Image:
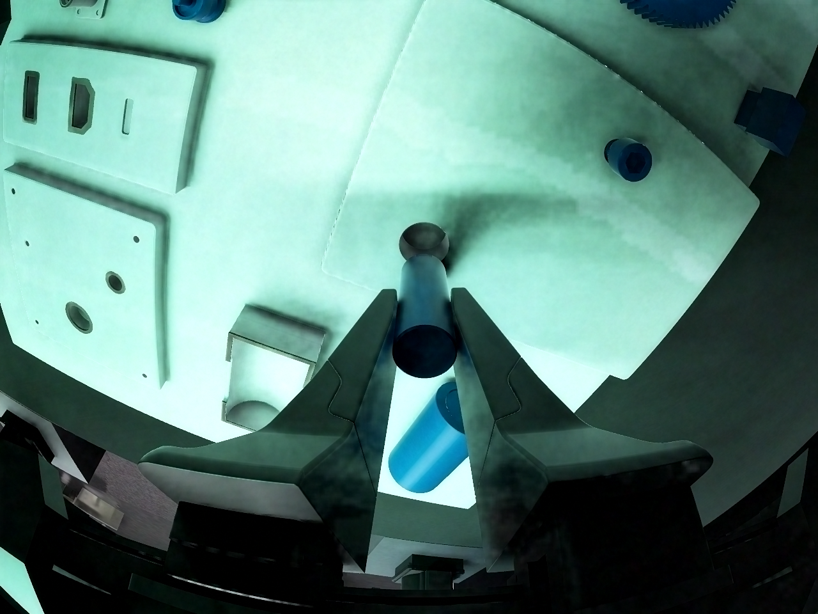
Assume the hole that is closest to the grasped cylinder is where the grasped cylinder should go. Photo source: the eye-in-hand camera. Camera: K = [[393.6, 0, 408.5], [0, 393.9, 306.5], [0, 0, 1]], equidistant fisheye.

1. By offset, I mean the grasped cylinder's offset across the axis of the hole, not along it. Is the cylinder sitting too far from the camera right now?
Yes

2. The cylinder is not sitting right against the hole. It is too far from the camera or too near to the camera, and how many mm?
Too far from the camera, by 10.5 mm.

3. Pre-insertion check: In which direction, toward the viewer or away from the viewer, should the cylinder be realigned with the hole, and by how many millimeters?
Toward the viewer, 10.5 mm

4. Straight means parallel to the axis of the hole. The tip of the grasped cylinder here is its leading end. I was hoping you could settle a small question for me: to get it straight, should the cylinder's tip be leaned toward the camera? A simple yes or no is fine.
Yes

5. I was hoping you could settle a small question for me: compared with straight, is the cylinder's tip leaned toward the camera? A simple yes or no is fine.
No
